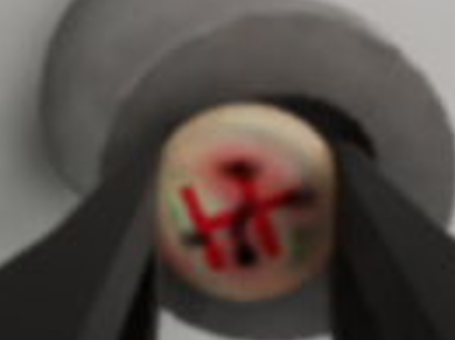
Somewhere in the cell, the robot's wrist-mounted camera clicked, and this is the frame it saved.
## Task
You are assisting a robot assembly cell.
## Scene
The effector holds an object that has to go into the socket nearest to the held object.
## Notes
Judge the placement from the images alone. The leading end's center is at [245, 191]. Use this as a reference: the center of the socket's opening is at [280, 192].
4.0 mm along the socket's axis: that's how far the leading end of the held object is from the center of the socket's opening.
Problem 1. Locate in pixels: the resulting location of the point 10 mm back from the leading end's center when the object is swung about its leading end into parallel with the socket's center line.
[247, 220]
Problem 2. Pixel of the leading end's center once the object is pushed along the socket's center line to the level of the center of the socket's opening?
[244, 180]
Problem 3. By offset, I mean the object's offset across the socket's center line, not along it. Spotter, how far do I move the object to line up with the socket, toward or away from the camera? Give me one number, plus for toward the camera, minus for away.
-3 mm
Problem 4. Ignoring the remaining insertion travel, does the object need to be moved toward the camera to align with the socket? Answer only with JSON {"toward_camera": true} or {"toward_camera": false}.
{"toward_camera": false}
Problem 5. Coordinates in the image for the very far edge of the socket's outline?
[292, 281]
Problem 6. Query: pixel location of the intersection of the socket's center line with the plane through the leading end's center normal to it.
[282, 203]
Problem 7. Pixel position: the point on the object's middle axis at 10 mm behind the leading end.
[245, 213]
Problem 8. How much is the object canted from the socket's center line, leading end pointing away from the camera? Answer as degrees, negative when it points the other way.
6
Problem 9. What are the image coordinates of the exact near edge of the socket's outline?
[267, 94]
